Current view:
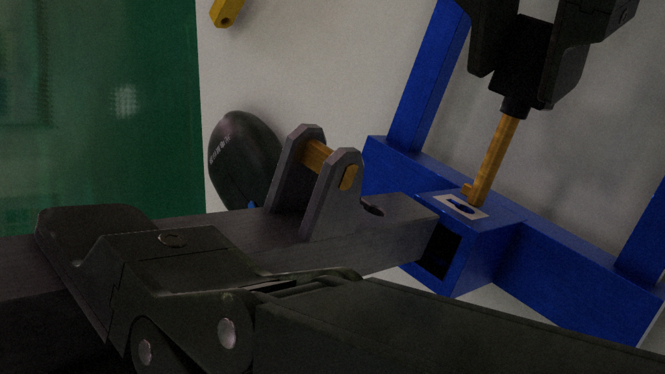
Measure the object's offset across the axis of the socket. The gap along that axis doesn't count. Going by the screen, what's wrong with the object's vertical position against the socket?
It's high
